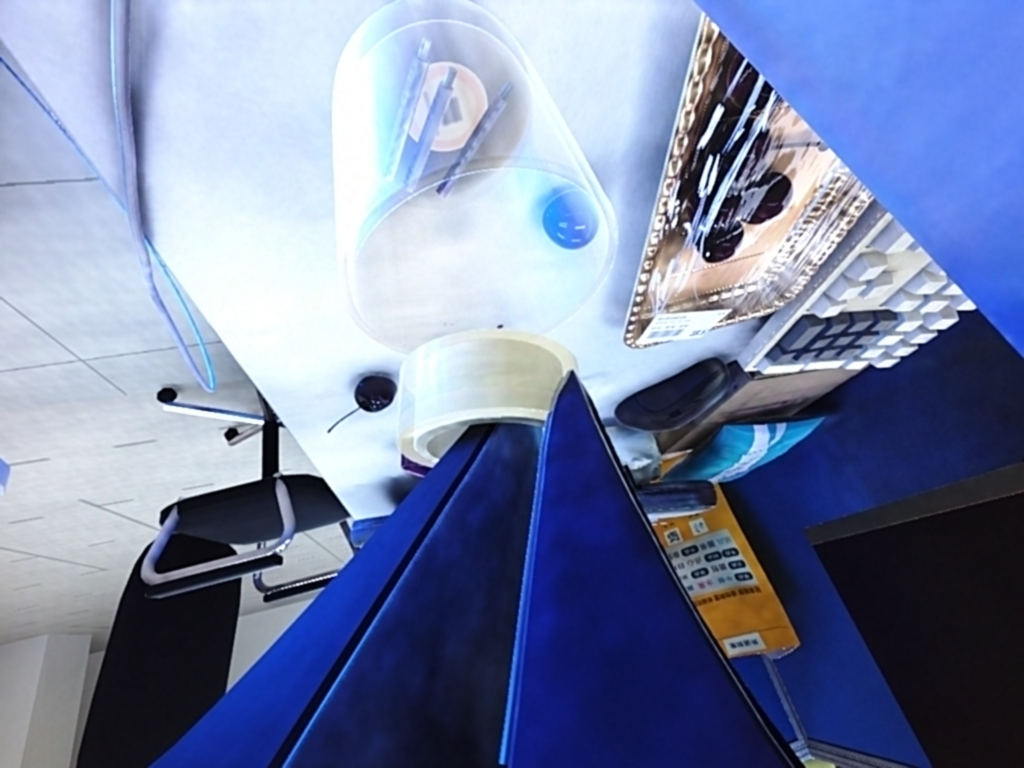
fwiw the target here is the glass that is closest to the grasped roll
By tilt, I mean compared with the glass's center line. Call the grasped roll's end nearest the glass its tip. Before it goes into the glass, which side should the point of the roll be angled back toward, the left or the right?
It should be angled back toward the left.

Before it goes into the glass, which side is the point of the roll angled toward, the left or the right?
It's angled toward the right.

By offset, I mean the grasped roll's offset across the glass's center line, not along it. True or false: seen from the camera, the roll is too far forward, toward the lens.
True

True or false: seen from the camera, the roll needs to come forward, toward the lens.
False

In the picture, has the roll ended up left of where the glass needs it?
Yes

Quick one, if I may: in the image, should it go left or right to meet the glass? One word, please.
right

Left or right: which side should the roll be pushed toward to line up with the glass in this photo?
right
